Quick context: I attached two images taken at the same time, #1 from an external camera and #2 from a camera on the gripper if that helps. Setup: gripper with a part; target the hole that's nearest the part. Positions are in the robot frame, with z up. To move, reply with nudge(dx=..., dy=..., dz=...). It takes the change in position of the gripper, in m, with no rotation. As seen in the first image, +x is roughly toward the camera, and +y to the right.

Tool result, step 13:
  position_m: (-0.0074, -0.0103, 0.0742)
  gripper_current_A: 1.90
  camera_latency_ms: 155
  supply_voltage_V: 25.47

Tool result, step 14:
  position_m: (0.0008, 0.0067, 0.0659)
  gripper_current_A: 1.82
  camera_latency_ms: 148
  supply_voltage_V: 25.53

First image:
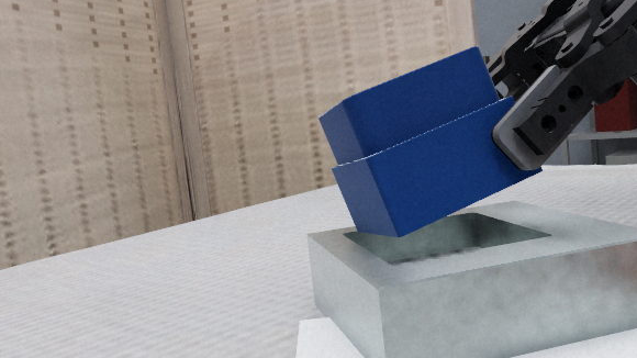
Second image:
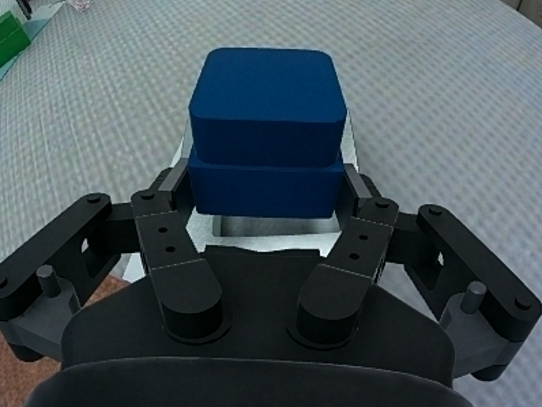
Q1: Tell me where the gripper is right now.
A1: (0.0008, 0.0067, 0.0659)

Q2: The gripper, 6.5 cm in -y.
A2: nudge(dx=0.0000, dy=-0.0650, dz=0.0000)

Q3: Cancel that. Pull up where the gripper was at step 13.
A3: (-0.0074, -0.0103, 0.0742)
